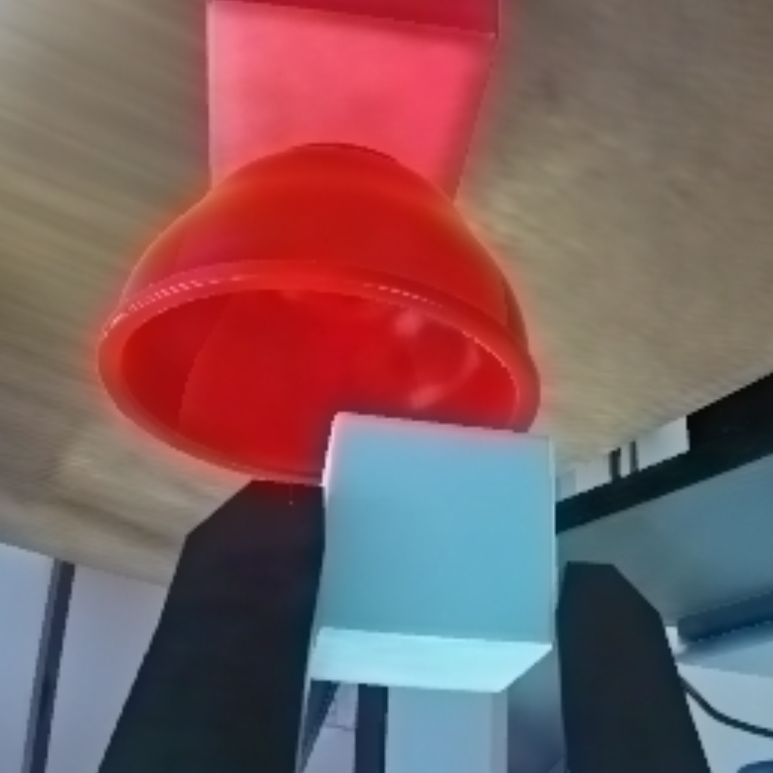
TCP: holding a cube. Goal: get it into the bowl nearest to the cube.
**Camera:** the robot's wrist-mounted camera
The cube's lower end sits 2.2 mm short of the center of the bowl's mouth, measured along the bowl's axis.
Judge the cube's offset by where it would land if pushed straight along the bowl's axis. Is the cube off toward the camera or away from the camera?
away from the camera
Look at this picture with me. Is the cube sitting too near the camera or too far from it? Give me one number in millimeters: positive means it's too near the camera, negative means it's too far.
-9.5 mm
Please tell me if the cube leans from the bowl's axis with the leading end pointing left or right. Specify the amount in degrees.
0°
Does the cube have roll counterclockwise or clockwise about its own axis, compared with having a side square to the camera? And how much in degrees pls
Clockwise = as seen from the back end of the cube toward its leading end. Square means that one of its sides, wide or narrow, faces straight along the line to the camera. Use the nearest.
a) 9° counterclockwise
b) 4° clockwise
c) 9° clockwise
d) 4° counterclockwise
c
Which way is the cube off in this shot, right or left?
It's off to the right.
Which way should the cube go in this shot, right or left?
It should go left.
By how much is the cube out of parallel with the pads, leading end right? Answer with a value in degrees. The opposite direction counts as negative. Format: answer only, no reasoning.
0
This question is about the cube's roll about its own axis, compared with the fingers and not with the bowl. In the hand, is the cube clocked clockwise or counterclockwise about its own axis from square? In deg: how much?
Clockwise, 2°
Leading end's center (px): [427, 466]
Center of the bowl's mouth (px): [316, 403]
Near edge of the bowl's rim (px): [311, 292]
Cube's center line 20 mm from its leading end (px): [421, 637]
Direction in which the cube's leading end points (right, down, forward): [0.01, -0.83, 0.56]
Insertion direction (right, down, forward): [0.01, -0.83, 0.55]
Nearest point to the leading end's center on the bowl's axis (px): [314, 422]
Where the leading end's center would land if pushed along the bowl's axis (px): [428, 448]
